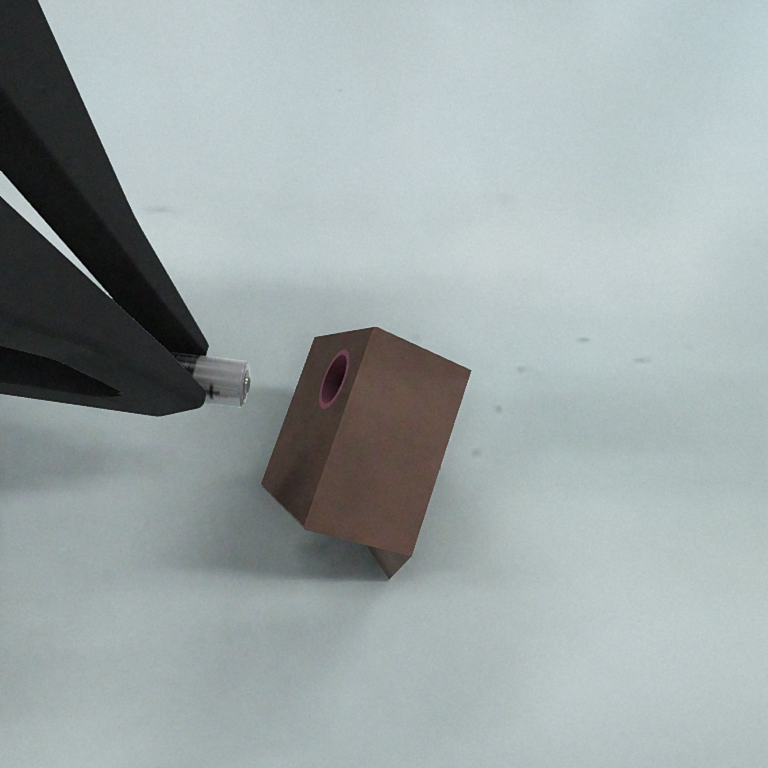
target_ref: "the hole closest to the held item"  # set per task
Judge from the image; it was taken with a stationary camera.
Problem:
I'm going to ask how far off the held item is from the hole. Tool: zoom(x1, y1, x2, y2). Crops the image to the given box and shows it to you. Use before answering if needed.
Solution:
zoom(120, 340, 370, 590)
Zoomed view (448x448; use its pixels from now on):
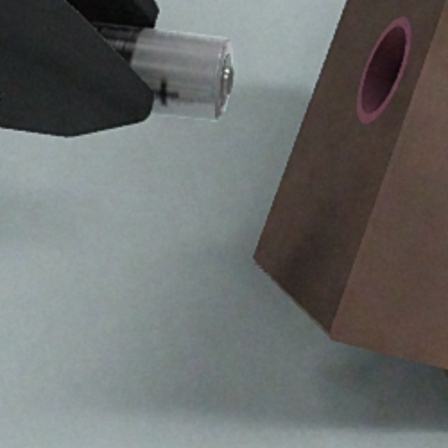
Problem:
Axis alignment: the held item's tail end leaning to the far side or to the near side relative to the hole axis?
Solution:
far side
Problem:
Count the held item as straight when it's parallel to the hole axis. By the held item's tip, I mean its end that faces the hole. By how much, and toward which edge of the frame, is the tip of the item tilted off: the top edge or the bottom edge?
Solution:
14° toward the top edge
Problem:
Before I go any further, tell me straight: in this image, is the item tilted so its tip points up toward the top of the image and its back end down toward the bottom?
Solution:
Yes
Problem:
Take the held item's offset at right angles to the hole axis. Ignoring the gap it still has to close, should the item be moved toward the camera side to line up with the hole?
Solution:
No
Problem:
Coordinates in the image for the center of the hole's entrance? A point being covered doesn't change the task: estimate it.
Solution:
[383, 69]
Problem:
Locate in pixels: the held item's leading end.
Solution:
[231, 80]
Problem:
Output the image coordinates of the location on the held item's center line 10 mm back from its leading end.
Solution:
[147, 70]
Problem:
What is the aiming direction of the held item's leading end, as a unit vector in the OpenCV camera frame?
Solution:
[0.99, 0.12, 0.10]
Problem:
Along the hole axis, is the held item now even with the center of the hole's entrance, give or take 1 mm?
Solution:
no
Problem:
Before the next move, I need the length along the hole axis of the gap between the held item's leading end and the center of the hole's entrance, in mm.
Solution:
18 mm
